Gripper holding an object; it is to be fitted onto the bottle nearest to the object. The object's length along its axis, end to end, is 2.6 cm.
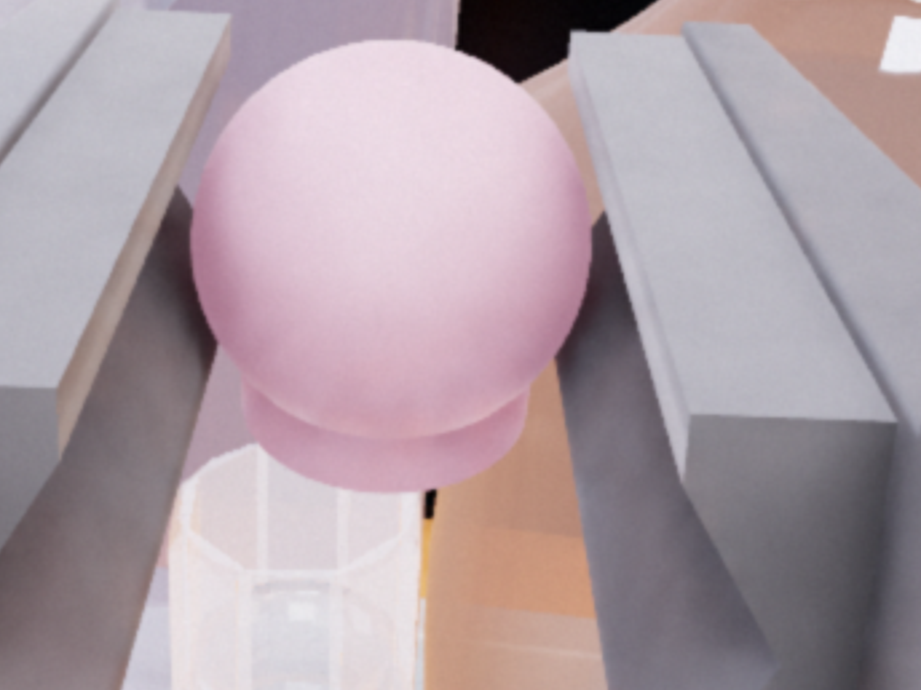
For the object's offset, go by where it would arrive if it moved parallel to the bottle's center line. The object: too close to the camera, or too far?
Too close
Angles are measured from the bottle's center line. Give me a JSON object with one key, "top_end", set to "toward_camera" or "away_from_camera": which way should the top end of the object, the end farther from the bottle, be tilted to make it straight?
{"top_end": "away_from_camera"}
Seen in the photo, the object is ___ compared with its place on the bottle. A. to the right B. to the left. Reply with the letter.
A
